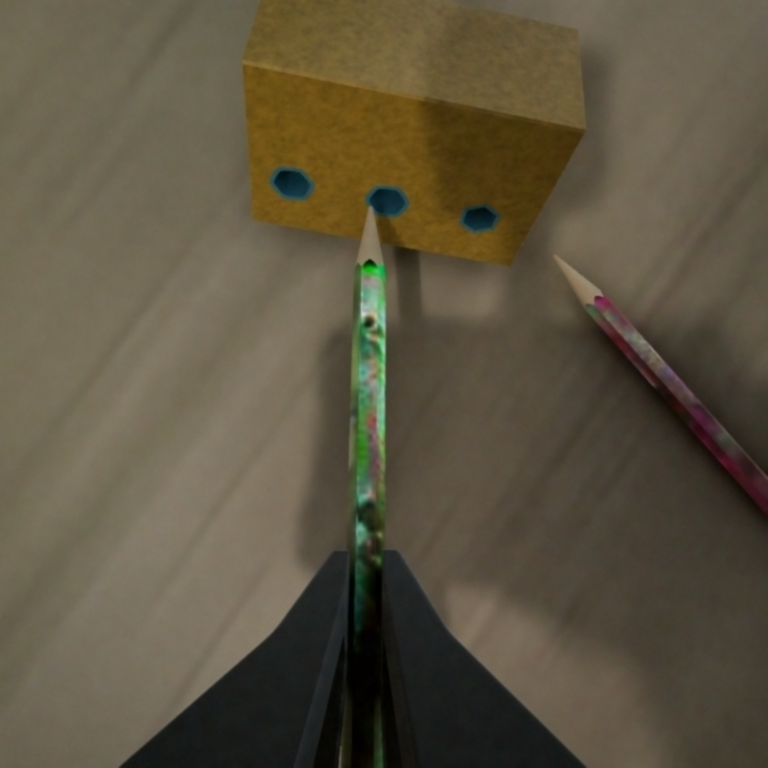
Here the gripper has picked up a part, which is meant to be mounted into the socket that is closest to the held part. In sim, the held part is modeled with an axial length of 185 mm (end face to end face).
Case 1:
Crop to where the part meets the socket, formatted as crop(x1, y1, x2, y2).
crop(280, 140, 490, 350)
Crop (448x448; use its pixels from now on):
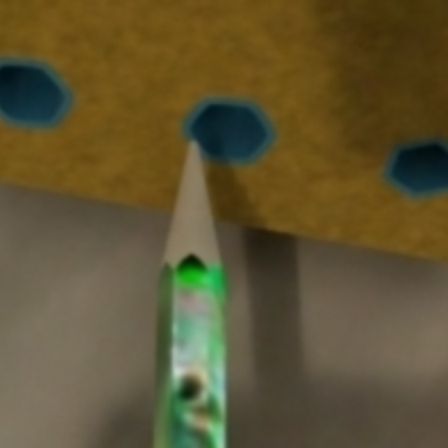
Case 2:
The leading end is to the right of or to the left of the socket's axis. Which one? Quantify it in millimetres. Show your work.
Leading end at (193, 143), socket at (228, 132)
Gap along the axis ≈ 6.4 mm
Pushed straight in, it lands at (199, 104)
Its miss has a component of 33.0 px to the left
Scale that way ≈ 8.16 px/mm
Offset = 33.0 / 8.16 = 4.0 mm
So: 4.0 mm left
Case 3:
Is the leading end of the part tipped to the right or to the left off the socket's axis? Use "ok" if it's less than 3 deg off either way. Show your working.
Leading end at (193, 143)
30 mm back along its center line: (190, 364)
If it were straight, that would be at (164, 353)
The difference has a component of 27.6 px to the right
At about 9.2 px/mm, that's 27.6 / 9.2 = 3.0 mm
Its rear end leans asin(3.0 / 30) = 6° that way, so its leading end points to the left
So: left
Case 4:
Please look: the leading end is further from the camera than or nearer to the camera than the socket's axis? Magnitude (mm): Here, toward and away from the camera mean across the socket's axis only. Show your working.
Leading end at (193, 143), socket at (228, 132)
Gap along the axis ≈ 6.4 mm
Pushed straight in, it lands at (199, 104)
Its miss has a component of 23.4 px nearer to the camera
Scale that way ≈ 5.97 px/mm
Offset = 23.4 / 5.97 = 3.9 mm
So: 3.9 mm nearer
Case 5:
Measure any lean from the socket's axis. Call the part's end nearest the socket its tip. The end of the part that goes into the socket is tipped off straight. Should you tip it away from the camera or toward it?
away
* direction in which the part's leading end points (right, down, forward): [0.00, -0.92, 0.39]
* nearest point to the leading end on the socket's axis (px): (223, 171)
